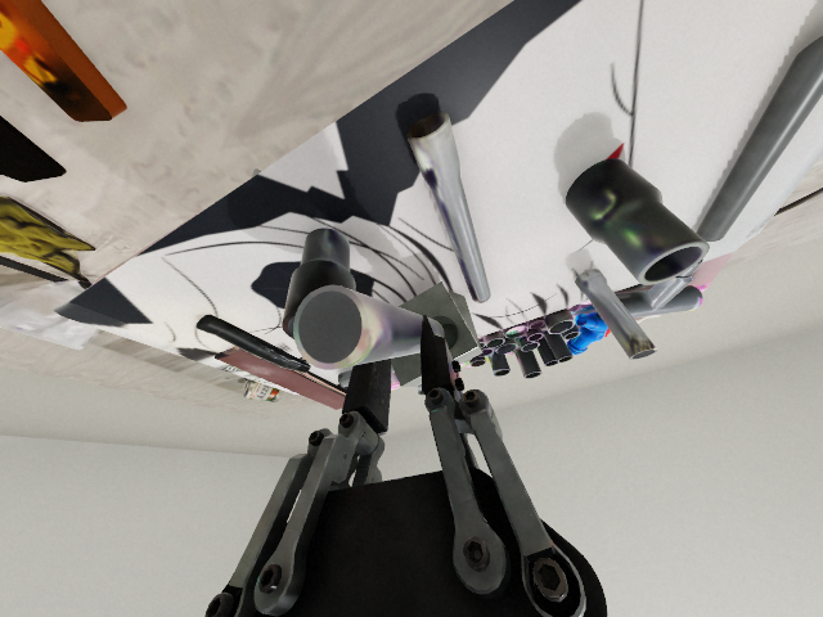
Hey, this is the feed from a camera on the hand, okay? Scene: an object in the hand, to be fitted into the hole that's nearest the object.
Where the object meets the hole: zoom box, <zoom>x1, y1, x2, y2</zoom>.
<zoom>360, 240, 490, 370</zoom>
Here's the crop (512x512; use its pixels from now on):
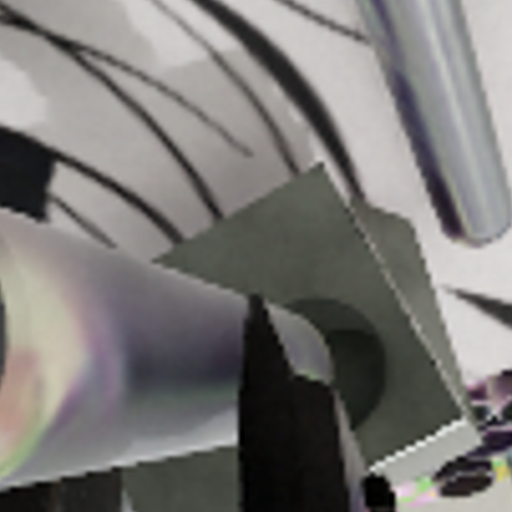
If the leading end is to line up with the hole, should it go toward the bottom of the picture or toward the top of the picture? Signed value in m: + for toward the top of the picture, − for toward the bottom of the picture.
0.0010
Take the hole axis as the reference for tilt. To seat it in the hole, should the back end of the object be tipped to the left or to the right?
left
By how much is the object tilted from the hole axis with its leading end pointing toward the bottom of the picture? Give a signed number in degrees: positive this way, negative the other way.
-9
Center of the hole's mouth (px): (313, 368)
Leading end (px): (269, 371)
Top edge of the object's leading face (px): (266, 308)
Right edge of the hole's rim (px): (387, 364)
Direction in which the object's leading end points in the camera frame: [0.27, 0.11, 0.96]
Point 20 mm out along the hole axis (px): (290, 351)
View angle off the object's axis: 12 degrees
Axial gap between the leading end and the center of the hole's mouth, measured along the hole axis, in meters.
Unclear from this far: probably 0.0000 to 0.0110 m. A closer look would help.
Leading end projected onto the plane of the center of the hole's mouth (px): (276, 375)
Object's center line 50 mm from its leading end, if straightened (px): (190, 321)
